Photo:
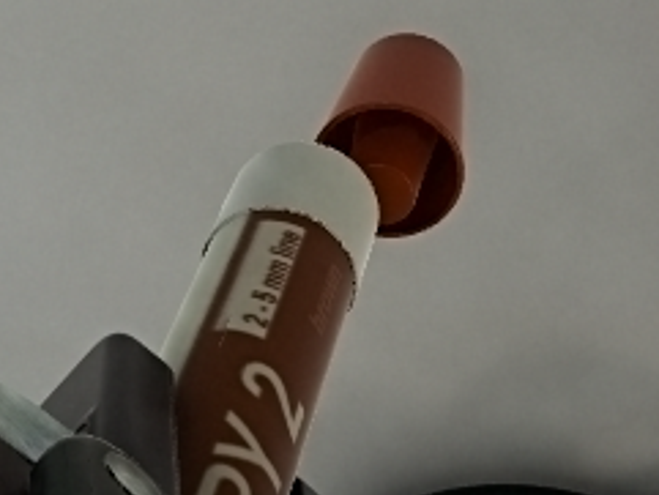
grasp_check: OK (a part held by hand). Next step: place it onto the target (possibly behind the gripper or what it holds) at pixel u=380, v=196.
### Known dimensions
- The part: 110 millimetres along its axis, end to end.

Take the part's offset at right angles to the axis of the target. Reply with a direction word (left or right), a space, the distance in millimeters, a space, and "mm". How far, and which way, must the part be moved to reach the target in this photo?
right 8 mm

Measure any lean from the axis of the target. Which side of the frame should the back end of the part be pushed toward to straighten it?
Right

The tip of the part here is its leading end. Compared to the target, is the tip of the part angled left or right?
Right.

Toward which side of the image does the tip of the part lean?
Right

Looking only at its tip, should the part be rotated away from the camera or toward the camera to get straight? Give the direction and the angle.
Toward the camera, 2°
